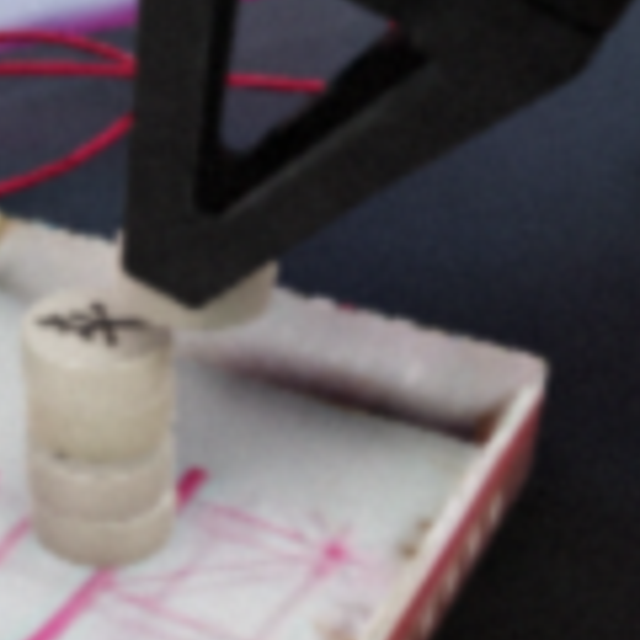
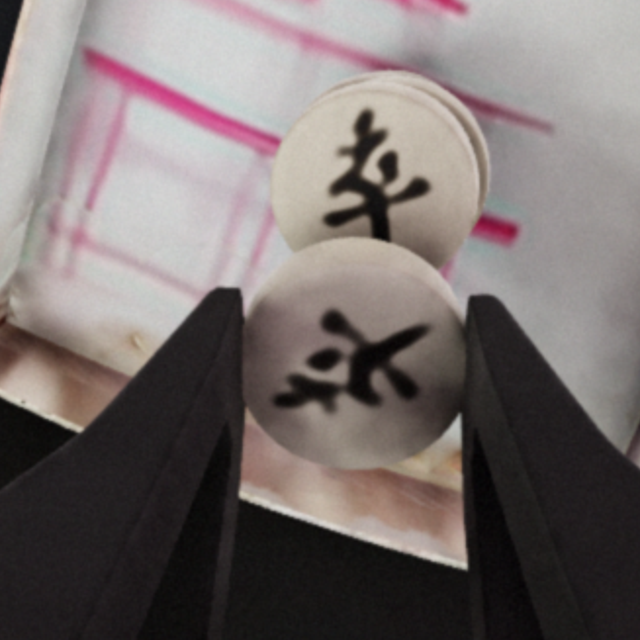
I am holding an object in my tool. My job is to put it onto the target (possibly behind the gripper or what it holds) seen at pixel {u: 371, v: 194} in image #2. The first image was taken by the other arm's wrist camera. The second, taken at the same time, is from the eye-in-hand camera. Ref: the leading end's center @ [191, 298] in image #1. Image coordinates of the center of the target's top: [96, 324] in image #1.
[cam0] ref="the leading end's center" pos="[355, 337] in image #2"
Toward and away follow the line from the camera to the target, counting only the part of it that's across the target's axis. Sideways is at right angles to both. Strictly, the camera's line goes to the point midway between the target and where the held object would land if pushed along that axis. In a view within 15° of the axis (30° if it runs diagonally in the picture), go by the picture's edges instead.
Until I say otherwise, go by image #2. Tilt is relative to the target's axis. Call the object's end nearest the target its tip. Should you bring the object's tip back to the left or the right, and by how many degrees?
The right, 6.1°

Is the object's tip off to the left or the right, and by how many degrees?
The left, 6.1°

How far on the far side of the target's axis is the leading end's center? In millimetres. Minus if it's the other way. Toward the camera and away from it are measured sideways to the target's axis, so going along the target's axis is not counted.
15.5

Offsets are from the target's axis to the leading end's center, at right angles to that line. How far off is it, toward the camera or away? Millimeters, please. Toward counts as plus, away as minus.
-15.5 mm
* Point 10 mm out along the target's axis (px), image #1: [97, 274]
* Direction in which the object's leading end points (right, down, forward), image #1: [-0.01, 0.90, 0.43]
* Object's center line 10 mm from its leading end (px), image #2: [353, 371]
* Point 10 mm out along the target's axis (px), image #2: [361, 214]
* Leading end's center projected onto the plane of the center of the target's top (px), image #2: [363, 315]
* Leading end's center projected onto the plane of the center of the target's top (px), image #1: [189, 338]
